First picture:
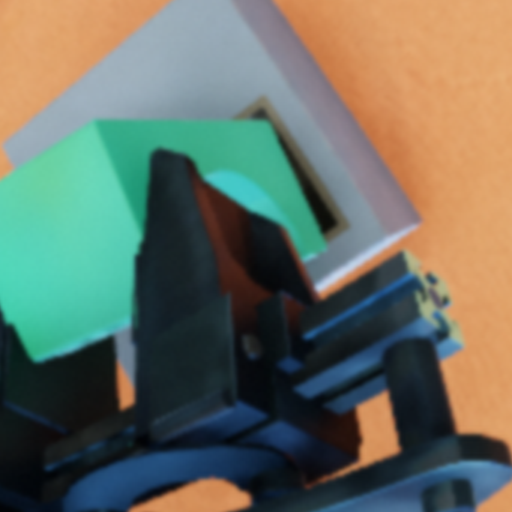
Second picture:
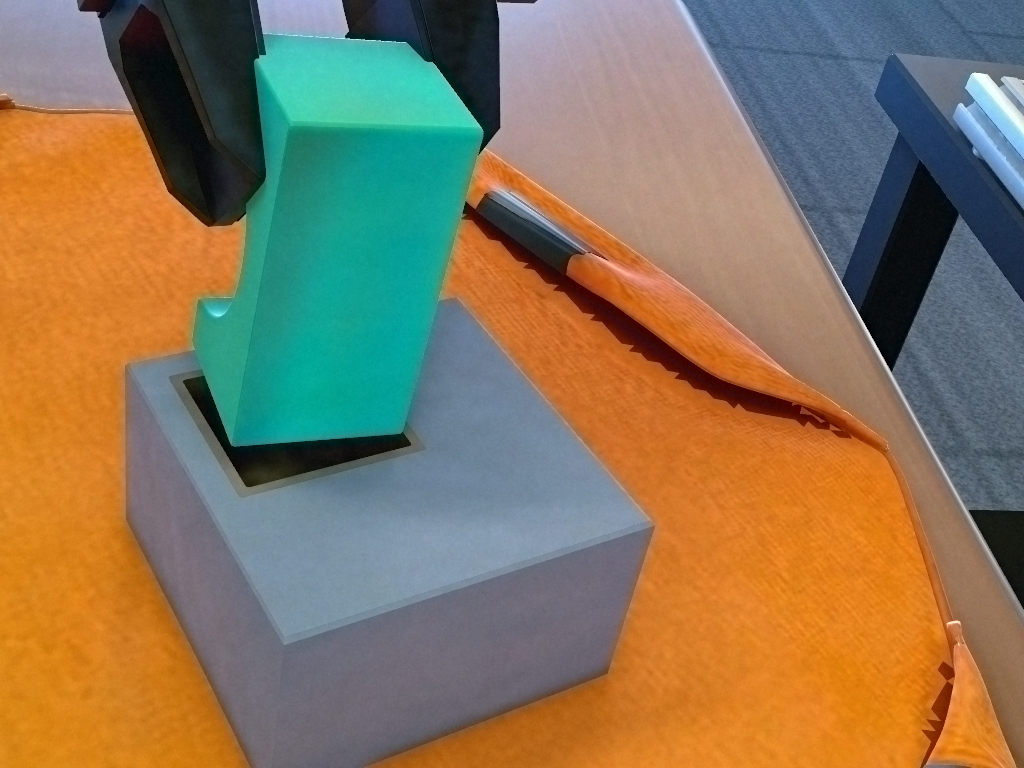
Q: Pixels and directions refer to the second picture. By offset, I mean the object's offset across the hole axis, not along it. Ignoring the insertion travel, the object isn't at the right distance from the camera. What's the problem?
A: It's too far from the camera.

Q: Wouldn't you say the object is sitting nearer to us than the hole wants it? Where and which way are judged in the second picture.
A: No

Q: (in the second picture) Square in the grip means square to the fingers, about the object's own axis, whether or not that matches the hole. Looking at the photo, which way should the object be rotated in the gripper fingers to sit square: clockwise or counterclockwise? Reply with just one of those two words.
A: counterclockwise

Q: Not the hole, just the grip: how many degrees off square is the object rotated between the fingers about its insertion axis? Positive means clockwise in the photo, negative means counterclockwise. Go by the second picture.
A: 6°

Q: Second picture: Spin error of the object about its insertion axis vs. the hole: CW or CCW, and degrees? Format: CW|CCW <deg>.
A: CW 8

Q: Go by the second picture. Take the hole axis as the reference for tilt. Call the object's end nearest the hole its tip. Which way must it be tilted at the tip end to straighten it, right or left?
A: right

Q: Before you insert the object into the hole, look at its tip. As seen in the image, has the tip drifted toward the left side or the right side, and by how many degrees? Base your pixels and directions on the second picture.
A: The left side, 5 degrees

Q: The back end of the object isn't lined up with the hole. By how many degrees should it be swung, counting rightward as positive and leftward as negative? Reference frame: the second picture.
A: -5°
